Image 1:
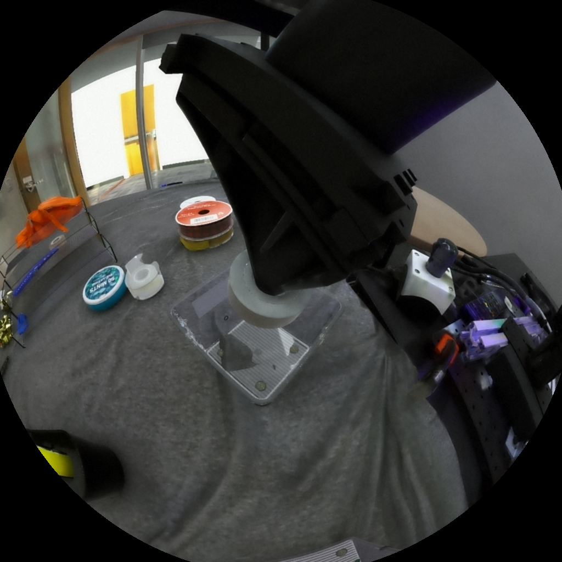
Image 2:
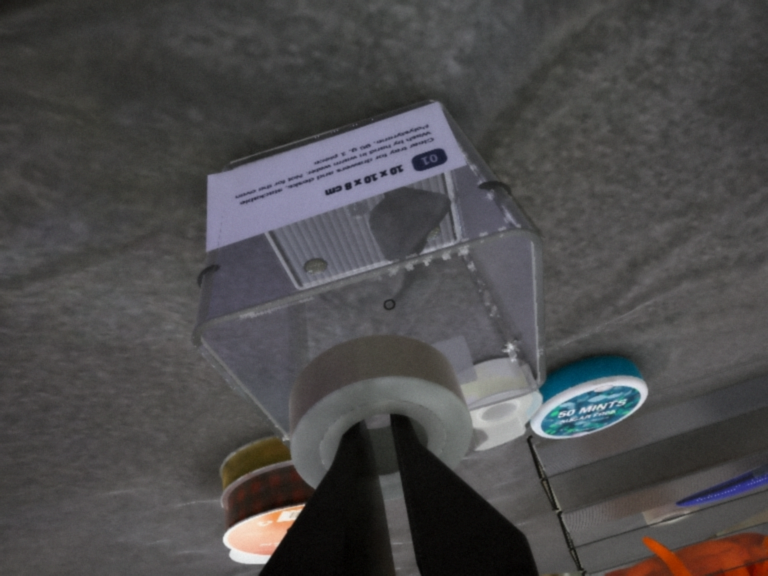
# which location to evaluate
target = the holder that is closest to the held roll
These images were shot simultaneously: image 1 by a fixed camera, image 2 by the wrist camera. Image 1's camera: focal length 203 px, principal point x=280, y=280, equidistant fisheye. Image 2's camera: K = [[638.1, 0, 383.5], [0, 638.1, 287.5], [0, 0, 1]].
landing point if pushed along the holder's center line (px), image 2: x=368, y=370
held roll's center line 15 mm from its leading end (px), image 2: x=381, y=436
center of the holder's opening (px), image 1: x=256, y=307
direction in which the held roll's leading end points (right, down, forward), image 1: [-0.28, 0.54, 0.79]
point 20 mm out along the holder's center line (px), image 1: x=255, y=288
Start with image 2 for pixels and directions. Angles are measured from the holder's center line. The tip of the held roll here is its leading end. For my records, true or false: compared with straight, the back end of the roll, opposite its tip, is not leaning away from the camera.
True
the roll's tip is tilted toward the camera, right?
no
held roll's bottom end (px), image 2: x=375, y=399
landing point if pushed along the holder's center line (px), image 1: x=266, y=302
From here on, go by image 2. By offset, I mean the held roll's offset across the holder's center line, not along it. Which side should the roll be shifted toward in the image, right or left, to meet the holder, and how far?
Right, 8.8 mm
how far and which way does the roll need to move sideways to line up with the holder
8.8 mm right
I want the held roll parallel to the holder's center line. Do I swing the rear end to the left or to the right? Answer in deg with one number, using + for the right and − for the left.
0.9
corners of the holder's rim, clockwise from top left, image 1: x=166, y=309, x=253, y=250, x=344, y=302, x=263, y=405
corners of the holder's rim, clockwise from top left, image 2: x=190, y=332, x=533, y=229, x=540, y=388, x=302, y=456
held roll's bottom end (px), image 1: x=266, y=292
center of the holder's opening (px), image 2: x=395, y=365
